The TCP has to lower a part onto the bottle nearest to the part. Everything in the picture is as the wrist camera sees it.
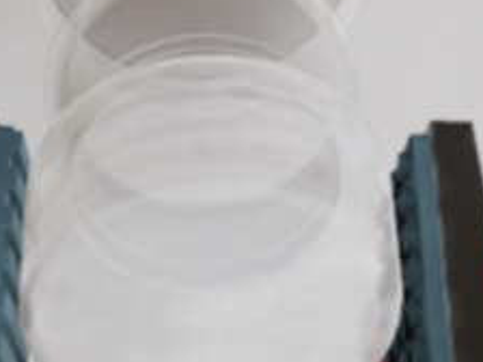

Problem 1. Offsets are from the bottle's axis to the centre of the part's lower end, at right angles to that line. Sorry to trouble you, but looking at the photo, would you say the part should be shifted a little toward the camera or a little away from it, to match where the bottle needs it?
toward
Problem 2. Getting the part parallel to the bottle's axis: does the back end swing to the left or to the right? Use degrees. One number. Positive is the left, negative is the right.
0
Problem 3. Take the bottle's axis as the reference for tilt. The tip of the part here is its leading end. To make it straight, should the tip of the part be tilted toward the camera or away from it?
The tip should be tilted 5° away from the camera.
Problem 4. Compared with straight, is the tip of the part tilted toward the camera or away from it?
The tip is tilted 5° toward the camera.
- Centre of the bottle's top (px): [206, 169]
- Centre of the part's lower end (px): [210, 192]
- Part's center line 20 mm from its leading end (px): [214, 325]
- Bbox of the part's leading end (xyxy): [27, 47, 388, 313]
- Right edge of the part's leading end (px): [387, 186]
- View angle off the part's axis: 43°
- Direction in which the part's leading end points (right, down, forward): [-0.09, -0.58, 0.81]
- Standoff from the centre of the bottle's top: 4 mm
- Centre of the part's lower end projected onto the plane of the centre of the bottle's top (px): [209, 173]
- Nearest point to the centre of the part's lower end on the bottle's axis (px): [206, 188]
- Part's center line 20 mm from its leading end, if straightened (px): [212, 313]
